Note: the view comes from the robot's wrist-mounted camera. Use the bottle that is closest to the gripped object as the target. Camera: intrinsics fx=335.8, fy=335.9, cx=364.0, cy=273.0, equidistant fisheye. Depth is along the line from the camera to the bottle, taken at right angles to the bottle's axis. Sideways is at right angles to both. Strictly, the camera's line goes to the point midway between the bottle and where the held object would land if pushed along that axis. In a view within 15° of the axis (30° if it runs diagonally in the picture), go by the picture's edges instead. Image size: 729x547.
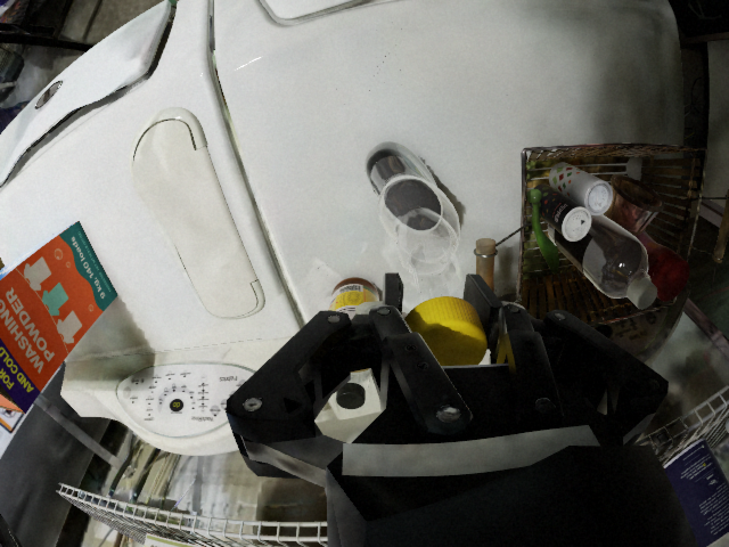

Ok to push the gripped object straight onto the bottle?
No. Shift the gripped object 7 mm right and 8 mm away from the camera. Then guide it straight on.

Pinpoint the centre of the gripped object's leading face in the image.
[440, 328]

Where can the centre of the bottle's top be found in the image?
[439, 279]

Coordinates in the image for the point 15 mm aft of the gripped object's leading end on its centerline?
[446, 352]

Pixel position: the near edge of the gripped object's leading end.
[430, 298]

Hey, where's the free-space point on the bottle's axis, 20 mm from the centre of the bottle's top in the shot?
[446, 300]

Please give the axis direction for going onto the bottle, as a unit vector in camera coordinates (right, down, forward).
[0.00, -0.52, 0.86]

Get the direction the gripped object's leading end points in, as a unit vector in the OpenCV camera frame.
[0.01, -0.51, 0.86]

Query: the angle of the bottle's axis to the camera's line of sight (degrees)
34.4 degrees

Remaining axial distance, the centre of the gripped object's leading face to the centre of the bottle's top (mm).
47 mm

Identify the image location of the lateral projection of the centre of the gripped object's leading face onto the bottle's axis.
[458, 335]

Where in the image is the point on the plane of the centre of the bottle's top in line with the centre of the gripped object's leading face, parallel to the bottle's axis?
[424, 273]

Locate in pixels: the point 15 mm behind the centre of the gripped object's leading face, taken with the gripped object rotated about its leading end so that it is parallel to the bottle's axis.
[447, 352]

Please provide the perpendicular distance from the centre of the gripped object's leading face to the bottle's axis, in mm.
10 mm
